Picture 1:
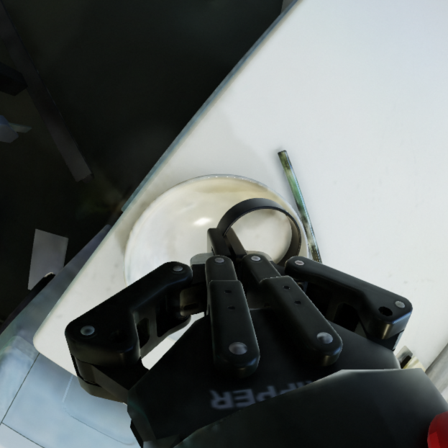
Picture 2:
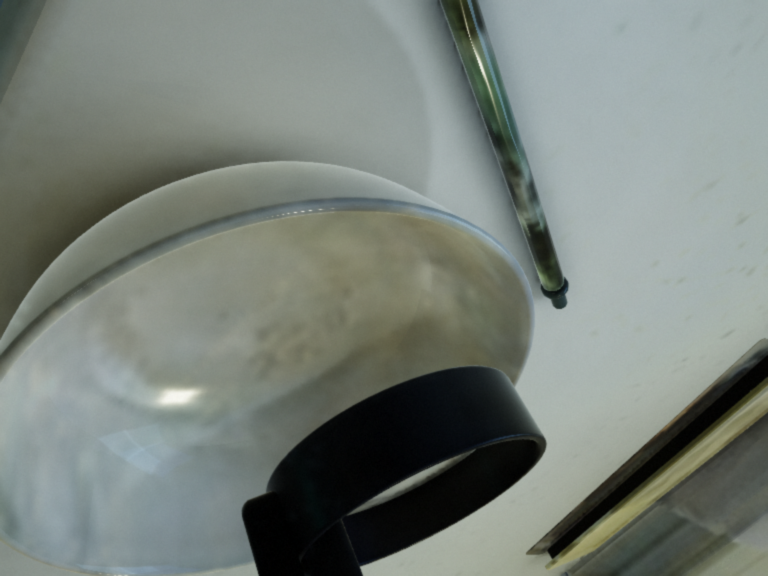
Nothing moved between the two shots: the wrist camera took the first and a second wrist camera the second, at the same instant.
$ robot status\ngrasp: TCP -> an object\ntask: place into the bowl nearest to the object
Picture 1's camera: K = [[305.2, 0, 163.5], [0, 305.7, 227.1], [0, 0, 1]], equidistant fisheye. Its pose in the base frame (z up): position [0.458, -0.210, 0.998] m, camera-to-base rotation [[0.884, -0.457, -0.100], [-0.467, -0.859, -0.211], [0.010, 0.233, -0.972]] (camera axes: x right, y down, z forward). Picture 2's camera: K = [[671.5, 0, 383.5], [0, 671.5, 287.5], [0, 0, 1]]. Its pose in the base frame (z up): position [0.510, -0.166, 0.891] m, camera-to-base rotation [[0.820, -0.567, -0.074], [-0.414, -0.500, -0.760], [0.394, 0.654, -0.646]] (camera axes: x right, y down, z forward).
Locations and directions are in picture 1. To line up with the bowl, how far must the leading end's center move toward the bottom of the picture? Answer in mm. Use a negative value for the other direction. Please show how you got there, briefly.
Leading end at [254, 237], bowl at [219, 272]
Gap along the axis ≈ 33.5 mm
Pushed straight in, it lands at [240, 224]
Its miss has a component of 47.3 px toward the top of the picture
Scale that way ≈ 1.34 px/mm
Offset = 47.3 / 1.34 = 35.3 mm
Final answer: +35.3

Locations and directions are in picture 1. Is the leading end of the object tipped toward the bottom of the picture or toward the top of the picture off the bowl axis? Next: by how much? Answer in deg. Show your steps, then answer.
Leading end at [254, 237]
10 mm back along its center line: [259, 245]
If it were straight, that would be at [259, 242]
The difference has a component of 3.0 px toward the bottom of the picture
At about 1.7 px/mm, that's 3.0 / 1.7 = 1.8 mm
Its tail end leans asin(1.8 / 10) = 10° that way, so its leading end points toward the top of the picture
Final answer: Up, 10 degrees

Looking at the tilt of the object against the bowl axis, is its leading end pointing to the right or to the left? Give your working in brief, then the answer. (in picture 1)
Leading end at [254, 237]
10 mm back along its center line: [259, 245]
If it were straight, that would be at [259, 242]
The difference has a component of 0.6 px to the right
At about 1.64 px/mm, that's 0.6 / 1.64 = 0.4 mm
Its tail end leans asin(0.4 / 10) = 2° that way, so its leading end points to the left
Final answer: Left
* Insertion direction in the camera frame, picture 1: [-0.01, -0.23, 0.97]
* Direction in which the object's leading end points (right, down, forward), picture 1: [-0.05, -0.40, 0.91]
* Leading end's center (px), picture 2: [391, 440]
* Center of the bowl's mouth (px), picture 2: [285, 428]
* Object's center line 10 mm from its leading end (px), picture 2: [415, 488]
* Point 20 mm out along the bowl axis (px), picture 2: [311, 496]
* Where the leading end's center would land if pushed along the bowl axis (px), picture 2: [330, 319]

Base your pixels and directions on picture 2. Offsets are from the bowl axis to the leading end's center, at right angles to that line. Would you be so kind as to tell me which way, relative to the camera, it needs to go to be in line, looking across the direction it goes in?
Away from the camera

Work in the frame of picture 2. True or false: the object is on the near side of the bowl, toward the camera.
True
